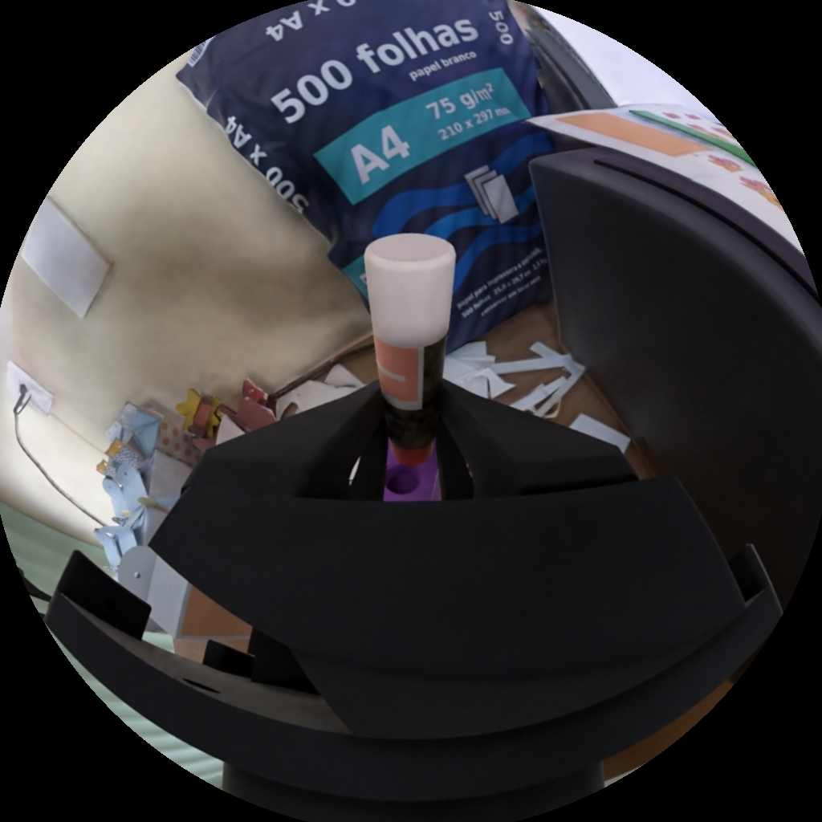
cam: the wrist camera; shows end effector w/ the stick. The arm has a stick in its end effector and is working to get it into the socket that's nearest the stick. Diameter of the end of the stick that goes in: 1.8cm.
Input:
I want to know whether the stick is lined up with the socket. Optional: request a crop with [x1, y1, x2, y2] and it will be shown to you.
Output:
[270, 310, 510, 550]
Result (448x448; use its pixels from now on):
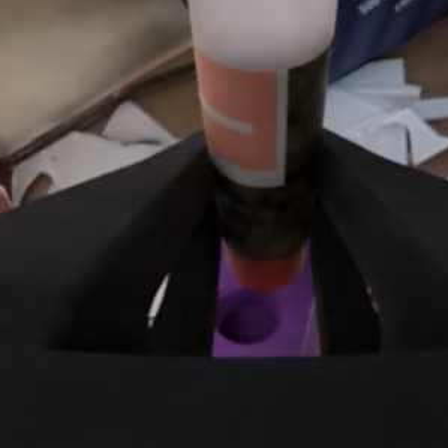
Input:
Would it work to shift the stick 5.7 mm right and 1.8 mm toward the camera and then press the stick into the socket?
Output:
No. That move goes the wrong way. Swing the stick's back end 4° toward the camera, pivoting on its leading end. Move the stick 5.7 mm left and 1.8 mm toward the camera. Then slide it straight in.
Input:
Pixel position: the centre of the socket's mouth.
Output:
[246, 310]
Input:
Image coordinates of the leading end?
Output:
[265, 258]
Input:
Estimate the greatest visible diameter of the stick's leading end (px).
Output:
77
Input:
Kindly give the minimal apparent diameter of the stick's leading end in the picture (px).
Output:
67
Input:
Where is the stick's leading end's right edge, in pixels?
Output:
[304, 255]
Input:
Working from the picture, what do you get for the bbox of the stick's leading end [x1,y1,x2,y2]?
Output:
[227, 225, 304, 293]
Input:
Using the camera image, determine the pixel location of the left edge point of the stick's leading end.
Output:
[226, 261]
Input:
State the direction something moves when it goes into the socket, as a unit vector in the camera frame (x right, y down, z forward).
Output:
[0.02, 0.53, 0.85]
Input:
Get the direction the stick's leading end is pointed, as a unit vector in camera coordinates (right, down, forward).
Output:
[0.01, 0.58, 0.81]
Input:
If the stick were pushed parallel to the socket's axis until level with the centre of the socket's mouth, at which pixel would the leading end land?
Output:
[267, 302]
